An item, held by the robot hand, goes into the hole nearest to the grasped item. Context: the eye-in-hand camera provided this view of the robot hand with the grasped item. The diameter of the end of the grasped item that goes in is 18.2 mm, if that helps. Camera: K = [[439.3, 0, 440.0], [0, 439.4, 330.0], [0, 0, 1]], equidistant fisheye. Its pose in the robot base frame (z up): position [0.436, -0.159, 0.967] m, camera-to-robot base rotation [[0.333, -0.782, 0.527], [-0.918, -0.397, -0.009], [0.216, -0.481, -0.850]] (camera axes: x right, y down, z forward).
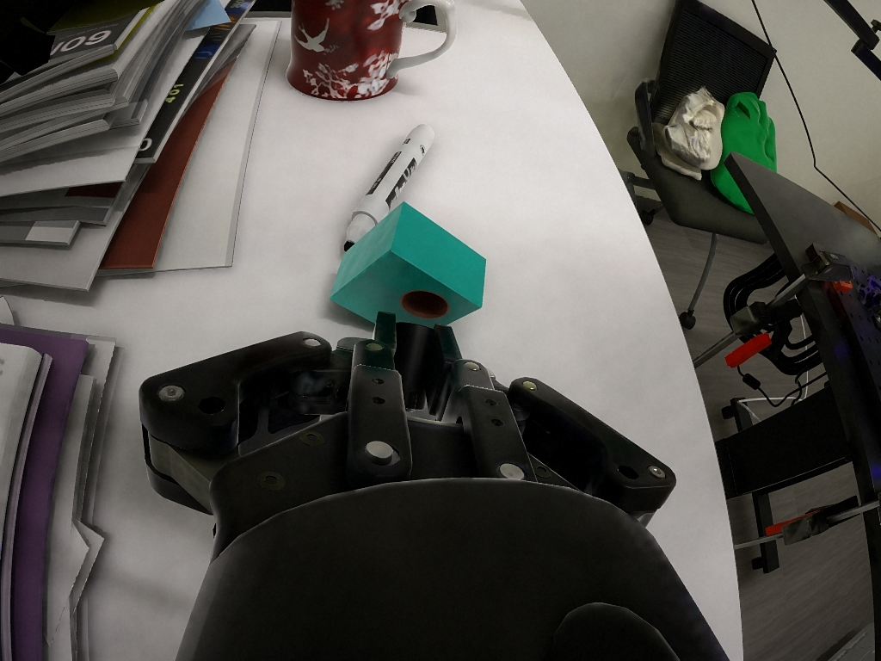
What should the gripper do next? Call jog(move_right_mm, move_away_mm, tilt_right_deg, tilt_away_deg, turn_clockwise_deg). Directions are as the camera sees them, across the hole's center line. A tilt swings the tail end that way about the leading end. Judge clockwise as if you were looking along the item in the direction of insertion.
jog(1.9, -4.6, 0, -23, 0)
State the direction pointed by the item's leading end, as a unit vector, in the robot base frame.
[0.89, 0.22, 0.39]
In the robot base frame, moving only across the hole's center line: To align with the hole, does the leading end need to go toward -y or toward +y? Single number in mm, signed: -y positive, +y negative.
1.5
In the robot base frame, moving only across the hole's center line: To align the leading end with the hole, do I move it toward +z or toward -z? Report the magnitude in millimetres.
+z, 4.7 mm
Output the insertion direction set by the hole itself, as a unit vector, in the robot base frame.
[0.98, 0.22, 0.00]
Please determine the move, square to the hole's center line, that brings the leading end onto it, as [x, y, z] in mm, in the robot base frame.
[0.3, -1.5, 4.7]
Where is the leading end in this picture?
(415, 326)
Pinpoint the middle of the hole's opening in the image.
(424, 305)
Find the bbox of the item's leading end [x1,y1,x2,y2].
[395, 321, 436, 331]
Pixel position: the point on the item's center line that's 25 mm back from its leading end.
(404, 388)
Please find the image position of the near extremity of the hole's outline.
(427, 291)
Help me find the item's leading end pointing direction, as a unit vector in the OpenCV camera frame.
[0.18, -0.97, 0.14]
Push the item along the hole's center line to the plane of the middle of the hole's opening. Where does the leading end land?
(418, 310)
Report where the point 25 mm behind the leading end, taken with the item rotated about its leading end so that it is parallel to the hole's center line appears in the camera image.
(405, 383)
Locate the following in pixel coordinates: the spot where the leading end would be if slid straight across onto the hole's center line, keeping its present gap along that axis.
(421, 321)
